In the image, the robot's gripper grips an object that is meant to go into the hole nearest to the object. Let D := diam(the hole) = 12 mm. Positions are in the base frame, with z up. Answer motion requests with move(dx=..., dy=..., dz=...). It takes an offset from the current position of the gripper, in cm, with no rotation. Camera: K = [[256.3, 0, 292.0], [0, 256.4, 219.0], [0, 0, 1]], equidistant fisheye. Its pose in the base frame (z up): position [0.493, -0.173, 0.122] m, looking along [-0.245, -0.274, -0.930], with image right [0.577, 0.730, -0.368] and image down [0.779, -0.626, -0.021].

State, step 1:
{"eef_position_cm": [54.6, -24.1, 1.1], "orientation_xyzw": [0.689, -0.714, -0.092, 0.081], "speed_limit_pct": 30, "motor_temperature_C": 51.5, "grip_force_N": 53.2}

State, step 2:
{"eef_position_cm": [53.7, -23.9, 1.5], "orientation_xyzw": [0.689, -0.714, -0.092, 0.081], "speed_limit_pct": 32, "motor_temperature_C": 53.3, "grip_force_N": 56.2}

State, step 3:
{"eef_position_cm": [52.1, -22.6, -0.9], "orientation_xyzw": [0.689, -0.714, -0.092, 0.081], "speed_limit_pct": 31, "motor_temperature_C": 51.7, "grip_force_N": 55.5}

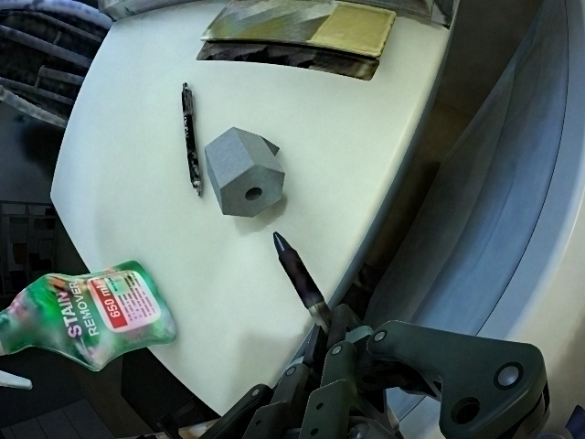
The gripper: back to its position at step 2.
move(dx=1.6, dy=-1.3, dz=2.4)
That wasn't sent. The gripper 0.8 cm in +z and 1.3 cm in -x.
move(dx=-1.3, dy=0.0, dz=0.8)
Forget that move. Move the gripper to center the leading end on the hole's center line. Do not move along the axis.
move(dx=-0.1, dy=0.0, dz=0.2)
